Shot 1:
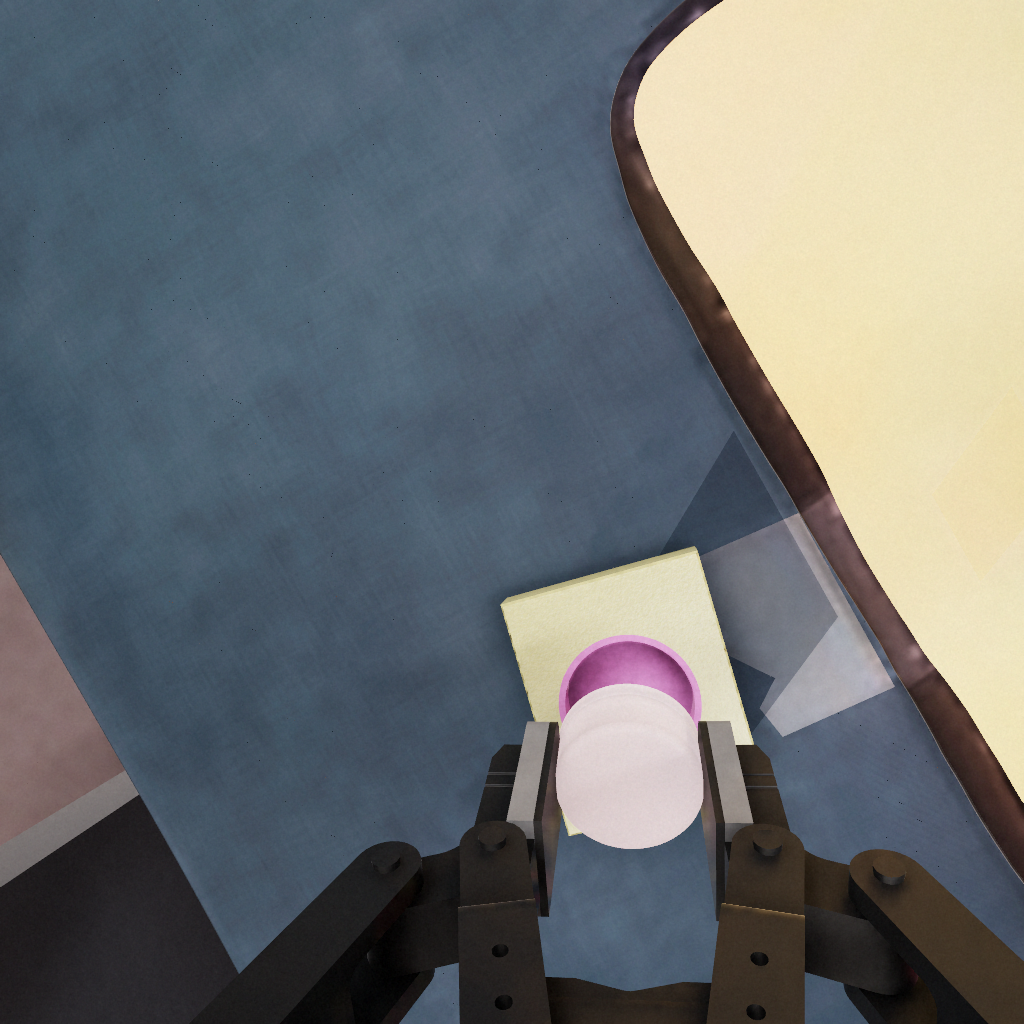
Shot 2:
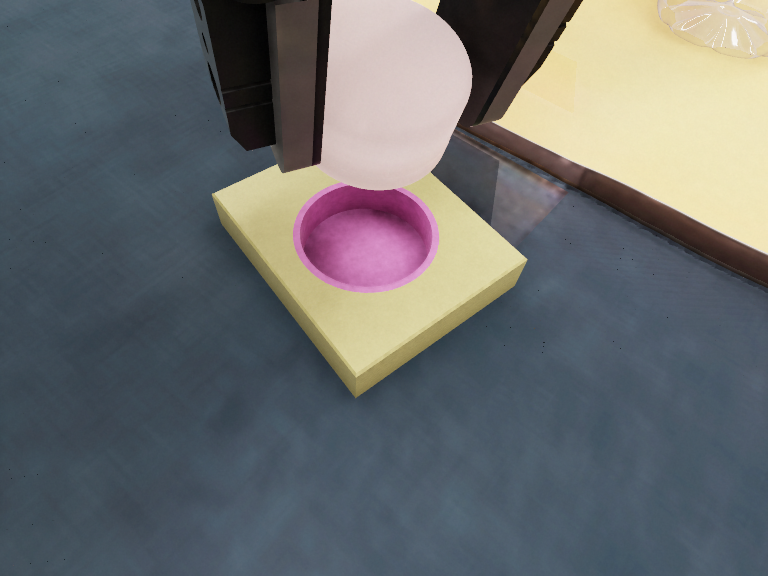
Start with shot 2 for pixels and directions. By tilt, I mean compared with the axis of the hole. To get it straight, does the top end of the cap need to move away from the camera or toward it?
Away
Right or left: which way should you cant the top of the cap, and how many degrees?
Left, 7 degrees
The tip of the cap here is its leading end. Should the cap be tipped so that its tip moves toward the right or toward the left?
Its tip should move toward the right.
